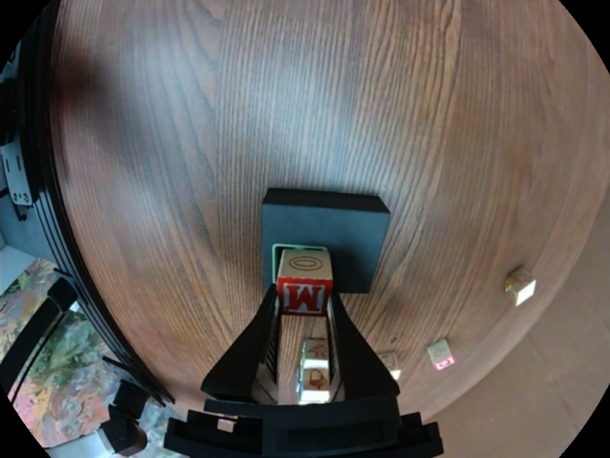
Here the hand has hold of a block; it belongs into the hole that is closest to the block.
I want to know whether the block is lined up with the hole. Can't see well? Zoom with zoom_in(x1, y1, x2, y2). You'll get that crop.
zoom_in(260, 200, 380, 320)
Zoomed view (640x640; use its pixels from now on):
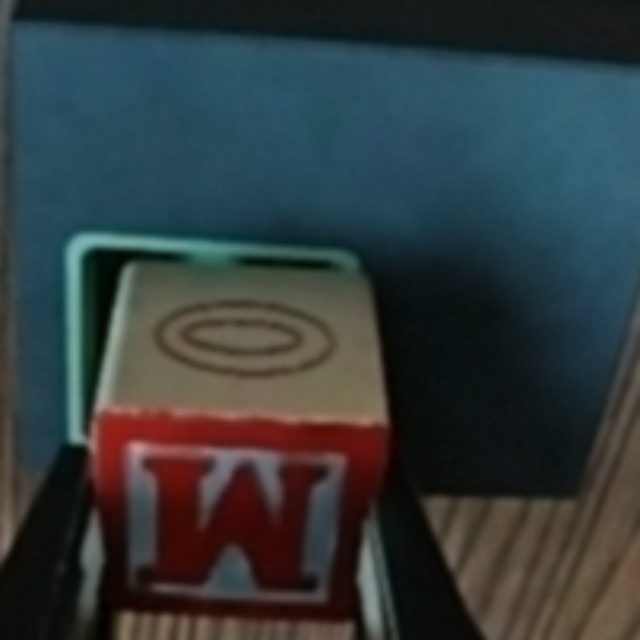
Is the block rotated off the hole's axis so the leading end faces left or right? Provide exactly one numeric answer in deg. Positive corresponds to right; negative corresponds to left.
1
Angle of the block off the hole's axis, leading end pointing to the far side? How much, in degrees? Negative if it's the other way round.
3
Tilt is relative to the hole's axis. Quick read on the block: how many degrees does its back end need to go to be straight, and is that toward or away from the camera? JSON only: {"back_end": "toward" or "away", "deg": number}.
{"back_end": "away", "deg": 3}
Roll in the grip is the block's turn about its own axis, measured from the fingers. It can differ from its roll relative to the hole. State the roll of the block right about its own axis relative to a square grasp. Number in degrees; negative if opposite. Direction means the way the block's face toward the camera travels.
4
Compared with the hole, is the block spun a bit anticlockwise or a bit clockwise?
anticlockwise
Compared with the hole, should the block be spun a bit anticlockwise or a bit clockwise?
clockwise
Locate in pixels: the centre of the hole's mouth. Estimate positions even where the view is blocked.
(206, 358)
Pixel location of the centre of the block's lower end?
(242, 364)
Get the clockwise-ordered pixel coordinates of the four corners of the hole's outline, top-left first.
(80, 244), (348, 261), (319, 457), (80, 442)
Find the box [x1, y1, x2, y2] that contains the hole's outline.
[80, 244, 348, 457]
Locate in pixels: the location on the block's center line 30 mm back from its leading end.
(235, 527)
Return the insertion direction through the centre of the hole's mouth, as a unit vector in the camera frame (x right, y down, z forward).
[0.01, -0.49, 0.87]
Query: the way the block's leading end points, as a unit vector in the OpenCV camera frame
[0.03, -0.44, 0.90]
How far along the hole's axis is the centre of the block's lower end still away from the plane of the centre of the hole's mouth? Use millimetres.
1 mm
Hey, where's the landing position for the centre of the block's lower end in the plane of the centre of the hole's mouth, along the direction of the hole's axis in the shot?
(242, 358)
